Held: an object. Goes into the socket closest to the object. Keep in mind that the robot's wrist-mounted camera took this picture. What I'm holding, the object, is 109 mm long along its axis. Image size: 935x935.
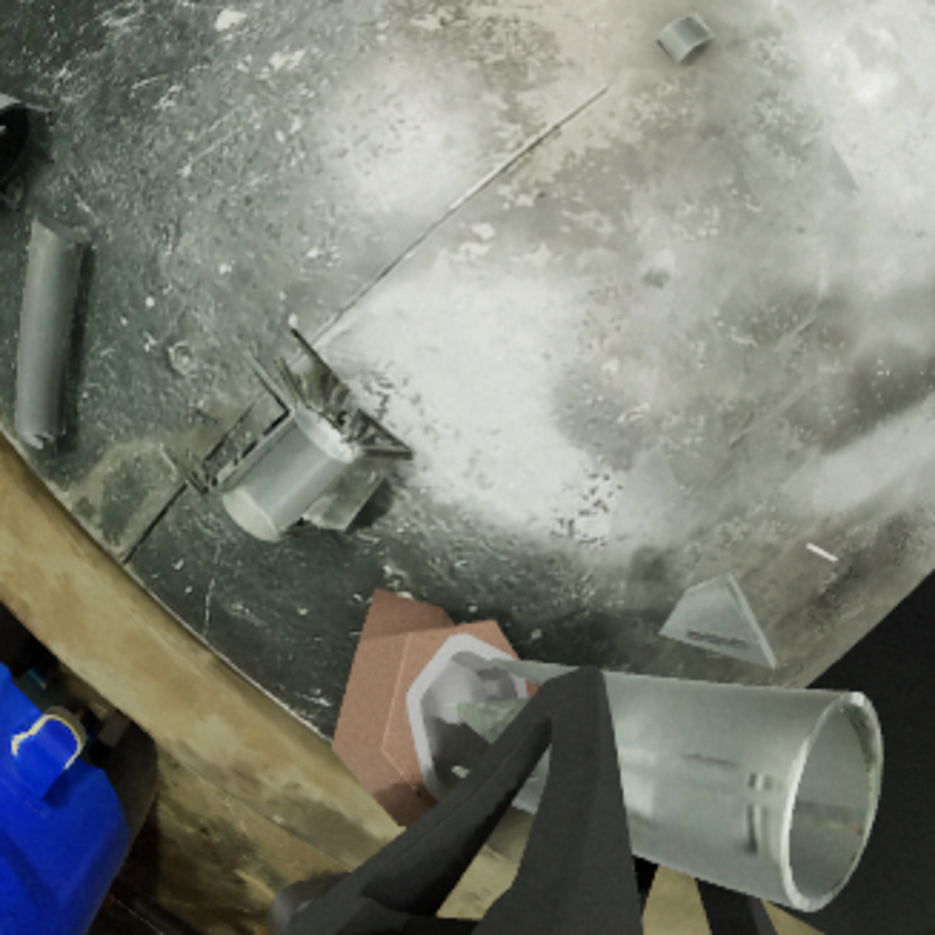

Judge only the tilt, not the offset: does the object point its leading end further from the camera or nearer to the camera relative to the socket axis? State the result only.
Further
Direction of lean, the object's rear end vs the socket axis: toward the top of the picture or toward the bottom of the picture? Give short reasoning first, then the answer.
Leading end at [494, 722]
50 mm back along its center line: [609, 756]
If it were straight, that would be at [641, 711]
The difference has a component of 40.3 px toward the bottom of the picture
At about 4.2 px/mm, that's 40.3 / 4.2 = 9.6 mm
Its rear end leans asin(9.6 / 50) = 11° that way, so its leading end points toward the top of the picture
Final answer: Down
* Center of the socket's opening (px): [474, 723]
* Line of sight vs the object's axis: 33 deg
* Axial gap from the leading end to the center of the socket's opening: 8.1 mm
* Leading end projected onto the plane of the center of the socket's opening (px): [475, 723]
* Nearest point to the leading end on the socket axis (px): [494, 722]
